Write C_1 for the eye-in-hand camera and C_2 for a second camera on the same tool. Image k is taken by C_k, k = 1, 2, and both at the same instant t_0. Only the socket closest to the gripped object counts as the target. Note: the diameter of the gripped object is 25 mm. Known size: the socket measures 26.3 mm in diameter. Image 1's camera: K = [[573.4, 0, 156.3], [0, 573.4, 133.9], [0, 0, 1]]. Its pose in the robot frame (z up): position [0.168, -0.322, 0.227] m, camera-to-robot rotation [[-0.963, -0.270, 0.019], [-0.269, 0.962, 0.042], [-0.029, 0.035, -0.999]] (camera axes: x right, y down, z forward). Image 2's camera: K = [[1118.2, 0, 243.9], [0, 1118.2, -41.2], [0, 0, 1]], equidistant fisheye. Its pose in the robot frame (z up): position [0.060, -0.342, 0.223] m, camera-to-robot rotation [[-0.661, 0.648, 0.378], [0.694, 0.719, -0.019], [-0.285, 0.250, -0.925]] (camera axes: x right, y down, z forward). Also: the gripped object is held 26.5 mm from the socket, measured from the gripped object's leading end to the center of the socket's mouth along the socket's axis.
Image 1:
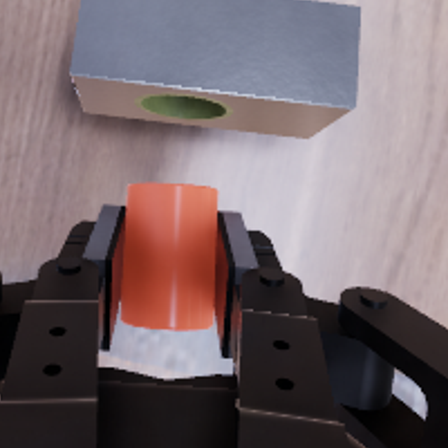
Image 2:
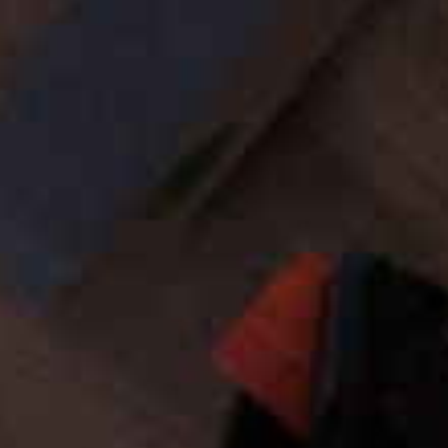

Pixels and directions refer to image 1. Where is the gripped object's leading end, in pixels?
[172, 187]
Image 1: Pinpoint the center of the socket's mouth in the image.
[183, 107]
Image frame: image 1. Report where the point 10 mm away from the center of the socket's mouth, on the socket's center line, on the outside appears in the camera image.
[180, 139]
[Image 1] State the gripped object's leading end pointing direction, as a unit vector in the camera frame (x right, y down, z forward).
[0.05, -0.98, 0.18]
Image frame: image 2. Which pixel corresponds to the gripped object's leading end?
[261, 304]
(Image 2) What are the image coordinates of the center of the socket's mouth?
[195, 170]
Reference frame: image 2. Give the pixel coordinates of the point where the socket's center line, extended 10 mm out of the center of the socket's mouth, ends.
[234, 209]
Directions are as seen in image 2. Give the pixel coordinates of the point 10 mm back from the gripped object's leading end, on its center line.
[306, 343]
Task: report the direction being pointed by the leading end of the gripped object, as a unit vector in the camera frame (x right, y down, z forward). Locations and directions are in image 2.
[-0.74, -0.60, 0.31]
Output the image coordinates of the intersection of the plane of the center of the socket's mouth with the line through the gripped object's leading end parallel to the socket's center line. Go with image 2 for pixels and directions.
[152, 193]
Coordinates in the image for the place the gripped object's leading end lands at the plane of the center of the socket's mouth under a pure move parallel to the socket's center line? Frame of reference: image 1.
[182, 95]
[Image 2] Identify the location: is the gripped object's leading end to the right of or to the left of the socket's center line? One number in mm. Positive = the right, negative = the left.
-8.3
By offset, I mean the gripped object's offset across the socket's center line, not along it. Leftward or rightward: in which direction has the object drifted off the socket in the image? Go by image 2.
Leftward
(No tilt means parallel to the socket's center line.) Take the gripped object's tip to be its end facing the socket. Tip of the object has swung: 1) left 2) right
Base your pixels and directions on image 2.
1
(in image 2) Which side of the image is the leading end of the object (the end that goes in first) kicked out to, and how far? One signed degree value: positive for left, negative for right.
3.8°
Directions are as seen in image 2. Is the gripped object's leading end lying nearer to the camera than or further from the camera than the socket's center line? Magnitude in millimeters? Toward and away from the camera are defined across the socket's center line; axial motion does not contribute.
10.9 mm nearer
